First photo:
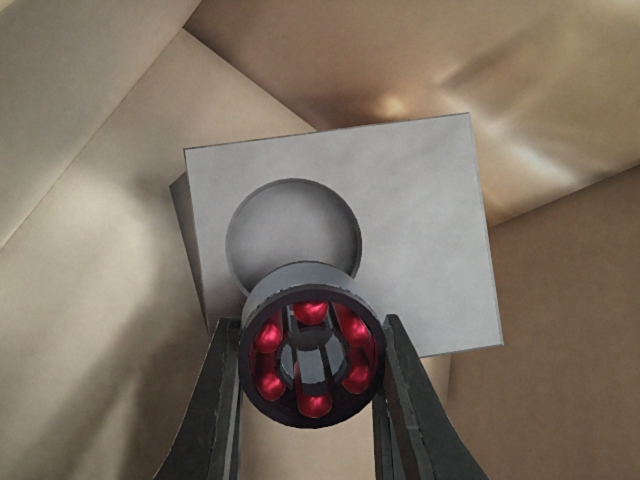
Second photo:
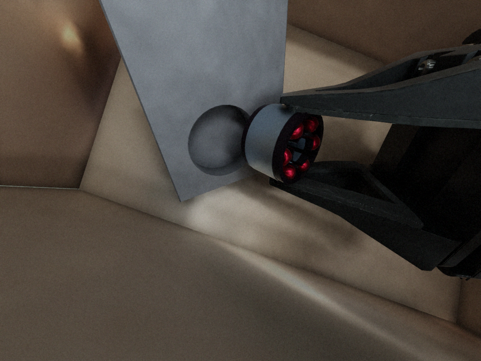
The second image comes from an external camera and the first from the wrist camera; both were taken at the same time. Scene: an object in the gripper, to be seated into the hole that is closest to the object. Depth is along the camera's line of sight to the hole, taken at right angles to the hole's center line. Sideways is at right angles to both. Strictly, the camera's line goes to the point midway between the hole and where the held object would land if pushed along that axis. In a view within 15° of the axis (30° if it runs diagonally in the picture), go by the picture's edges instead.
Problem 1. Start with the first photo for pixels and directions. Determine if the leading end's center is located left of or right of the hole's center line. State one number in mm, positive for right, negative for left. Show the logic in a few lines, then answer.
Leading end at (306, 321), hole at (294, 246)
Gap along the axis ≈ 7.2 mm
Pushed straight in, it lands at (305, 317)
Its miss has a component of 11.4 px right
Scale that way ≈ 3.44 px/mm
Offset = 11.4 / 3.44 = 3.3 mm
Final answer: 3.3
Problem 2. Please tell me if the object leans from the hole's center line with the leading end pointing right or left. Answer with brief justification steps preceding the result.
Leading end at (306, 321)
20 mm back along its center line: (312, 353)
If it were straight, that would be at (308, 333)
The difference has a component of 3.8 px right
At about 4.23 px/mm, that's 3.8 / 4.23 = 0.9 mm
Its rear end leans asin(0.9 / 20) = 3° that way, so its leading end points left
Final answer: Left
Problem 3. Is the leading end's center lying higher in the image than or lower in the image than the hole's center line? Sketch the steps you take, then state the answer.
Leading end at (306, 321), hole at (294, 246)
Gap along the axis ≈ 7.2 mm
Pushed straight in, it lands at (305, 317)
Its miss has a component of 71.1 px down in the image
Scale that way ≈ 3.44 px/mm
Offset = 71.1 / 3.44 = 20.7 mm
Final answer: Lower
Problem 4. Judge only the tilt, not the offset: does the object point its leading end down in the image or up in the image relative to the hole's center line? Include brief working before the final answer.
Leading end at (306, 321)
20 mm back along its center line: (312, 353)
If it were straight, that would be at (308, 333)
The difference has a component of 20.6 px down in the image
At about 4.24 px/mm, that's 20.6 / 4.24 = 4.9 mm
Its rear end leans asin(4.9 / 20) = 14° that way, so its leading end points up in the image
Final answer: Up
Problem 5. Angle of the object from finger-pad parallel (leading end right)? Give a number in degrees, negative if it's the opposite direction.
-1
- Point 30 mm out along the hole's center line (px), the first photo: (294, 245)
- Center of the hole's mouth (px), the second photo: (225, 143)
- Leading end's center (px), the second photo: (264, 137)
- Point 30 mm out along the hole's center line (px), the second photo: (252, 169)
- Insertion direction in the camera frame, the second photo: [-0.45, -0.51, 0.73]
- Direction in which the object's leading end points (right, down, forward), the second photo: [-0.66, -0.40, 0.64]
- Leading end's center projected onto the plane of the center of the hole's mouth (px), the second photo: (257, 133)
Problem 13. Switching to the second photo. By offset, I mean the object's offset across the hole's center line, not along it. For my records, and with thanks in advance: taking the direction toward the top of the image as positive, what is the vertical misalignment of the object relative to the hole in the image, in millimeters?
+15.2 mm
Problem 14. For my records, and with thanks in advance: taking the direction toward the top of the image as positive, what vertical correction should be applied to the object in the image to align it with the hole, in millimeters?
-15.2 mm
